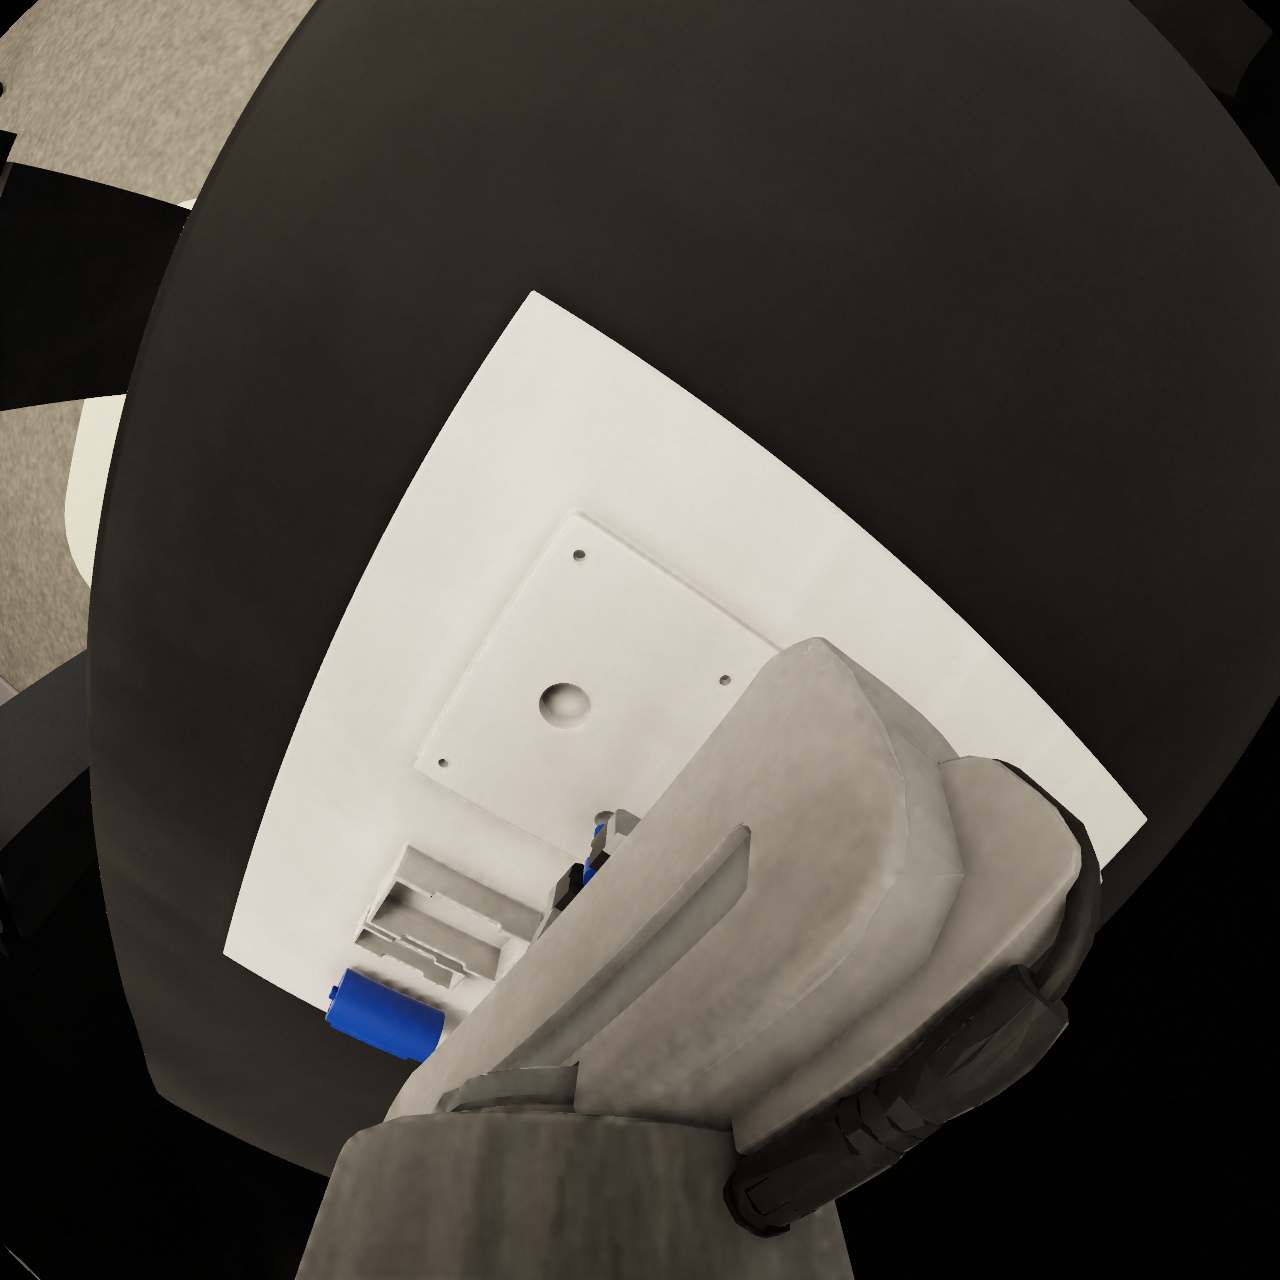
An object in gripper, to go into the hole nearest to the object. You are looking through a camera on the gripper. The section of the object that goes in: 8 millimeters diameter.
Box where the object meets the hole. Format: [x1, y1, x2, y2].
[550, 780, 650, 880]
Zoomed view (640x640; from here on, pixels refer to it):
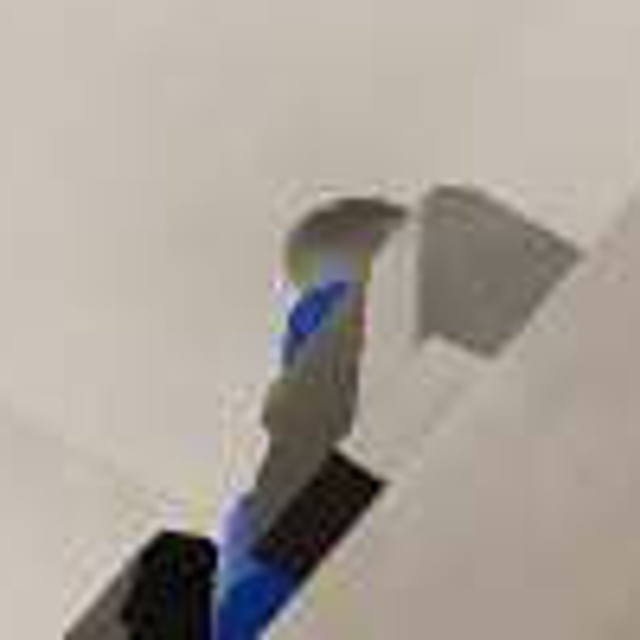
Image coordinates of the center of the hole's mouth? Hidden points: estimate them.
(364, 261)
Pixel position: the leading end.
(357, 339)
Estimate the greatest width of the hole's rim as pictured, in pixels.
155 px
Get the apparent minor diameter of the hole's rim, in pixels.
118 px
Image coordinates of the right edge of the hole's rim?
(442, 265)
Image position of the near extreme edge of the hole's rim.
(366, 200)
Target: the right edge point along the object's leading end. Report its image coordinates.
(431, 343)
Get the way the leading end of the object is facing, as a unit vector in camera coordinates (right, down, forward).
[-0.02, -0.26, 0.97]
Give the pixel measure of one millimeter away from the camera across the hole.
13.3
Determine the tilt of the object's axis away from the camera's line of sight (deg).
33°
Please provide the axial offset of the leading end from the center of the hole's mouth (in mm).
9.3 mm
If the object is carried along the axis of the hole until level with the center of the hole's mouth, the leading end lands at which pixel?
(362, 234)
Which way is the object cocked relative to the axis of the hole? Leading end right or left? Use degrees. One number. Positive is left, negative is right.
0
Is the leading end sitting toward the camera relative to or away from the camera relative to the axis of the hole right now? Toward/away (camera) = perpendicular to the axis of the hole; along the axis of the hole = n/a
toward
